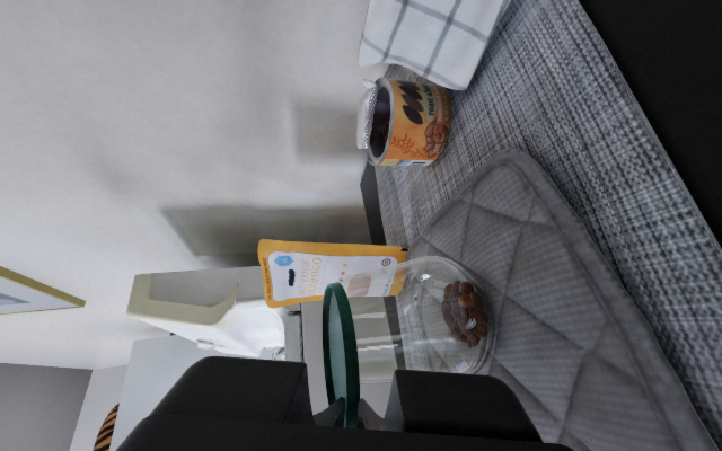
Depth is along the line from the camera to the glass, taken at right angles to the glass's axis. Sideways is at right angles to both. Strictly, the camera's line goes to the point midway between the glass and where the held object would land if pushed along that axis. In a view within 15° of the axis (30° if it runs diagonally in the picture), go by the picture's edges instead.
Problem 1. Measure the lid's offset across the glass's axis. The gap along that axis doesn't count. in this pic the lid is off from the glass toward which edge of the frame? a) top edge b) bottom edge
b
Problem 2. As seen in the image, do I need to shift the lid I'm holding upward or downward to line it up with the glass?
upward
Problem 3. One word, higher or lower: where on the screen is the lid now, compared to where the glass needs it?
lower
